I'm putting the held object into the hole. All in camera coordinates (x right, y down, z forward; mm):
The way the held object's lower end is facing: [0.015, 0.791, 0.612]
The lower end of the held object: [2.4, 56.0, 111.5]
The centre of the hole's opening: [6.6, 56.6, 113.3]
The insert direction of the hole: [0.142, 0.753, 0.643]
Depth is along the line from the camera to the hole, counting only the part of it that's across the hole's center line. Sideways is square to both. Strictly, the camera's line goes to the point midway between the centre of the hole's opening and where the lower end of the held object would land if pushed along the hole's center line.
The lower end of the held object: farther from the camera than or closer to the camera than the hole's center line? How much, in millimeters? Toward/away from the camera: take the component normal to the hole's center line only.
0 mm
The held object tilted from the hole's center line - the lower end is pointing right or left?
Left
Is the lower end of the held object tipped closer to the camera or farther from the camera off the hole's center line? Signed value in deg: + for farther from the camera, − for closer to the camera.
-1
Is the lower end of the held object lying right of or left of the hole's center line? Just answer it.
Left
